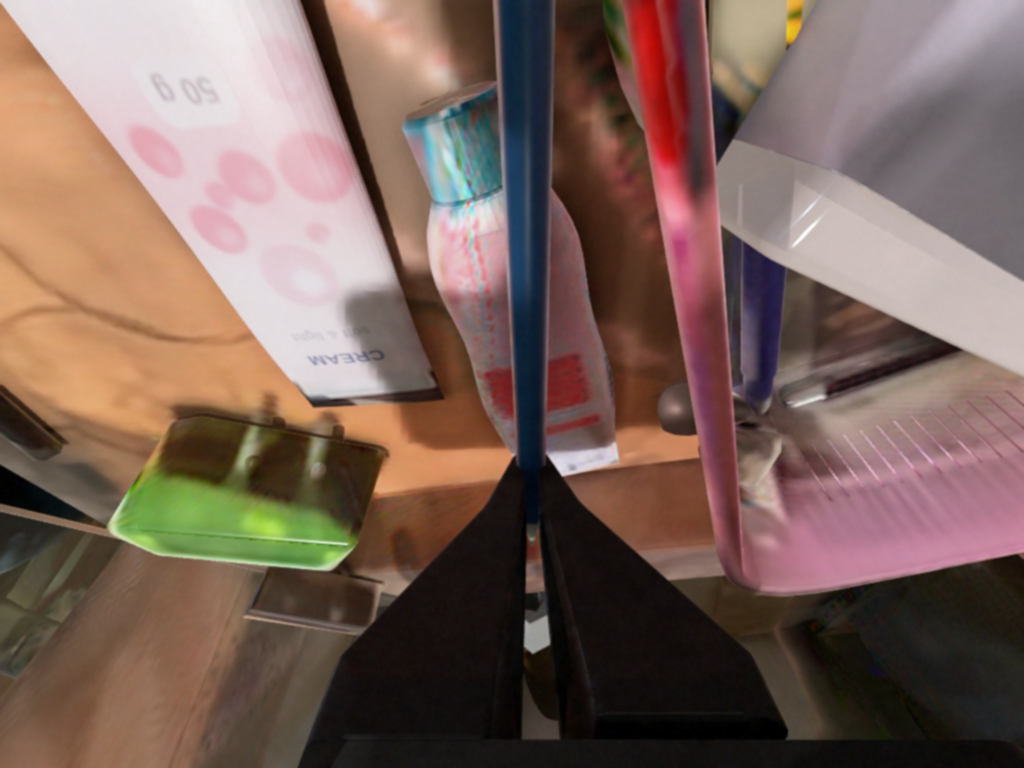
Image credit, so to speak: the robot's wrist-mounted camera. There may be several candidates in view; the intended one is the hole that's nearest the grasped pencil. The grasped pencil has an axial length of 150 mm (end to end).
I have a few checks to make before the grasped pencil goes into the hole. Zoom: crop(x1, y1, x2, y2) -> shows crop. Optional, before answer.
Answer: crop(470, 510, 630, 670)
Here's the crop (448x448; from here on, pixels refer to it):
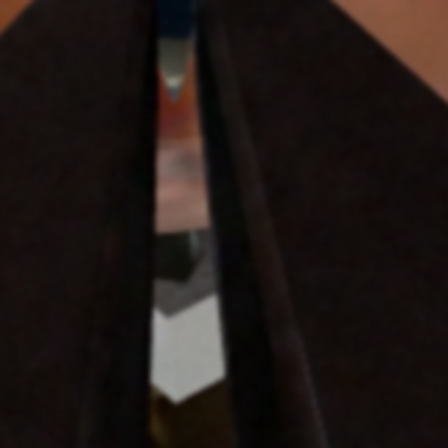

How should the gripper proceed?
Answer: Tilt the grasped pencil's rear end 3° towards the camera, pivoting on its leading end. Move the grasped pencil 1.6 mm left and 1.7 mm away from the camera. Then slide it straight in.
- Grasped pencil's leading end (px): (174, 99)
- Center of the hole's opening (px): (173, 251)
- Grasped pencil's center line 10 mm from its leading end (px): (173, 54)
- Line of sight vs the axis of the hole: 19°
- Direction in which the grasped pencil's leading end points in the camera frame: [0.04, 0.79, 0.61]
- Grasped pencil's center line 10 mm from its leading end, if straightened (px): (171, 59)
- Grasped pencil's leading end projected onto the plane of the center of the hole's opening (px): (184, 262)
